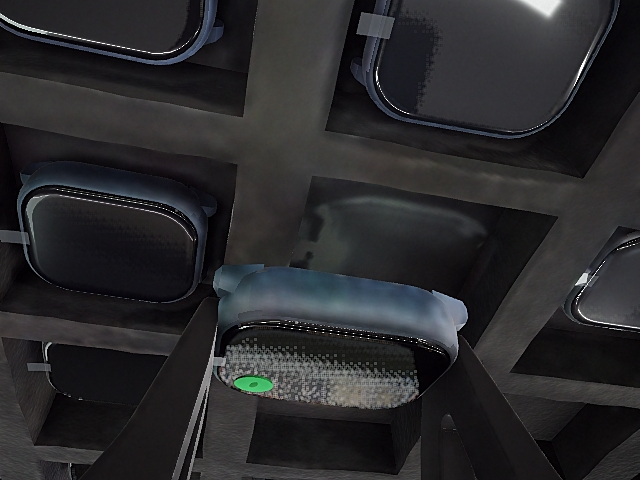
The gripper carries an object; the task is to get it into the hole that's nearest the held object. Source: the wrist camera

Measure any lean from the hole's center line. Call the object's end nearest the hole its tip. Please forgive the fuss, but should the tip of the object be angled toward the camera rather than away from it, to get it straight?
No
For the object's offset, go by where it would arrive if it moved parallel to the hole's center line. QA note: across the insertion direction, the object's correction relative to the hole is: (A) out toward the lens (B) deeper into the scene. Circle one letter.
B
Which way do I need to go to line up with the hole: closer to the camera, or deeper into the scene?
Deeper into the scene.
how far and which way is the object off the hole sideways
16.2 mm left
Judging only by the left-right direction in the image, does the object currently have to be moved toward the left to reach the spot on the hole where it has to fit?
No
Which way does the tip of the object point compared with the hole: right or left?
Right
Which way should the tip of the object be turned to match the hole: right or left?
Left
